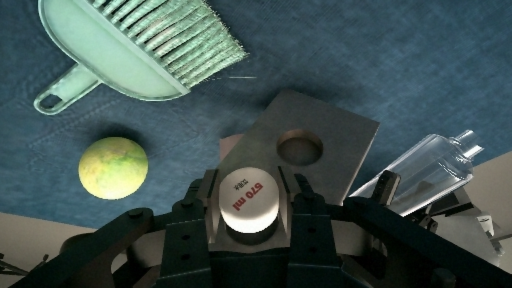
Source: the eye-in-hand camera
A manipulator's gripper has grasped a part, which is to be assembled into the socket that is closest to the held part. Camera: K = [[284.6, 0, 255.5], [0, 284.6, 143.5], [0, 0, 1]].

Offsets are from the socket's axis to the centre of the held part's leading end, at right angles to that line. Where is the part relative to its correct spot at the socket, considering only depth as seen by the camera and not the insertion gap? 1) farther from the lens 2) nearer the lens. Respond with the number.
2
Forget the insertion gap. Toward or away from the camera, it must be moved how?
Away from the camera
